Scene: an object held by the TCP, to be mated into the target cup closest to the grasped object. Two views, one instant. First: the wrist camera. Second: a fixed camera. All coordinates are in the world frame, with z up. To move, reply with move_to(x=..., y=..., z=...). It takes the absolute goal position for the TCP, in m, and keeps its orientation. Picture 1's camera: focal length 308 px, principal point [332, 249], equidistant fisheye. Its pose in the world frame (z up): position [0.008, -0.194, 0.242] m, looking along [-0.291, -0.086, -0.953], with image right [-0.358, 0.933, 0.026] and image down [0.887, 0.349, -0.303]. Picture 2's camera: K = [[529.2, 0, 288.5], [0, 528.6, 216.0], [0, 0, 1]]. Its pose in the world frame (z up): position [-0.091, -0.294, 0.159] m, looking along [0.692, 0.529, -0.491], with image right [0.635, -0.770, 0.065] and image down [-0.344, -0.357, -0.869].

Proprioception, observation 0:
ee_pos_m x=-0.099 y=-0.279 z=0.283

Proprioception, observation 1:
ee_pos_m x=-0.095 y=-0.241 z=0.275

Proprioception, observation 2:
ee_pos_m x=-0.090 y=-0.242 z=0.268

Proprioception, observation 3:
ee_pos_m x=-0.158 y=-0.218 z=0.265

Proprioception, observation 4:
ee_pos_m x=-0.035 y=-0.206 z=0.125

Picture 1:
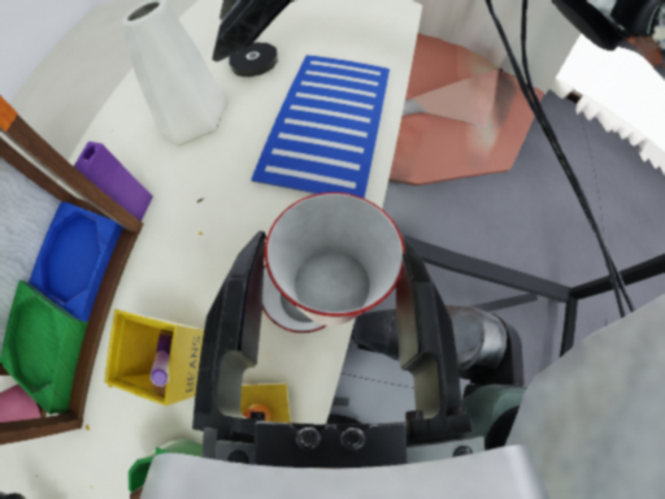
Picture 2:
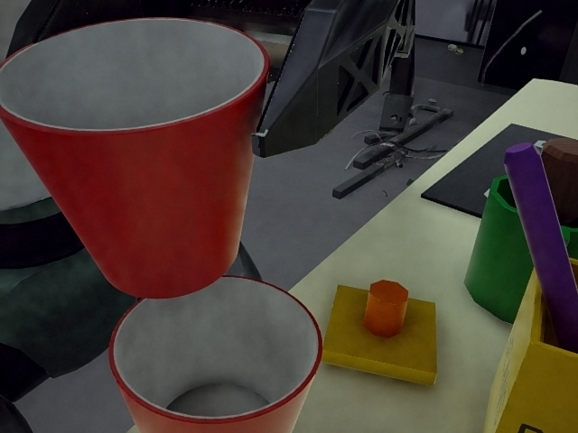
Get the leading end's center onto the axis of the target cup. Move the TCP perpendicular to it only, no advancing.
move_to(x=-0.035, y=-0.224, z=0.125)
